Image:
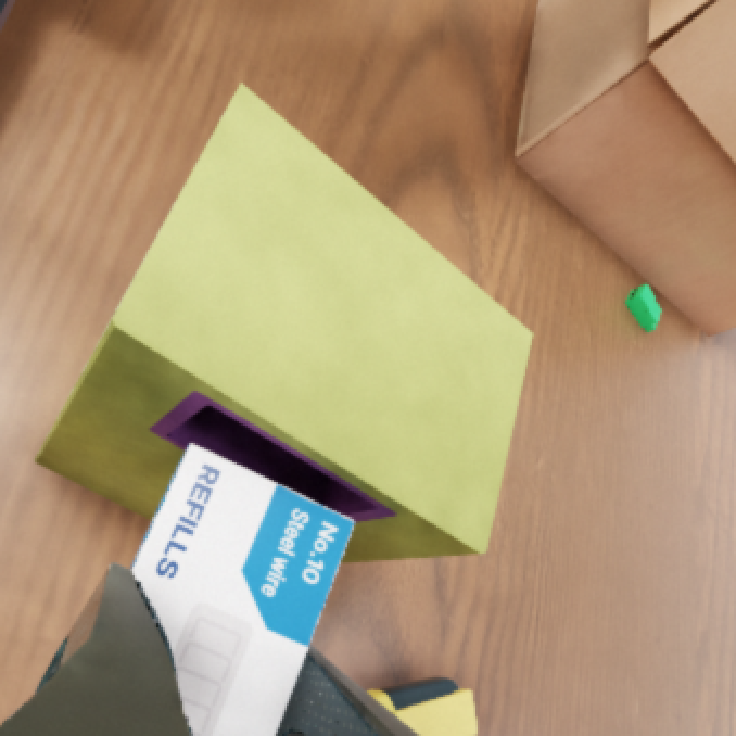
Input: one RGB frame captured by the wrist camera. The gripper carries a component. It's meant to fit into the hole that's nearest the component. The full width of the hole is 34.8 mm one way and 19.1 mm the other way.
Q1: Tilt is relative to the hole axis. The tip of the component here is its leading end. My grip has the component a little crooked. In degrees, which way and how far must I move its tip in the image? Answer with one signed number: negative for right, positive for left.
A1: 2°
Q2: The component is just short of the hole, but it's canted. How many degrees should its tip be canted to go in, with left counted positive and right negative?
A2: +2°
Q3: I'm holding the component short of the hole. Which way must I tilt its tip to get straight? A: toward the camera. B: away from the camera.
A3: B
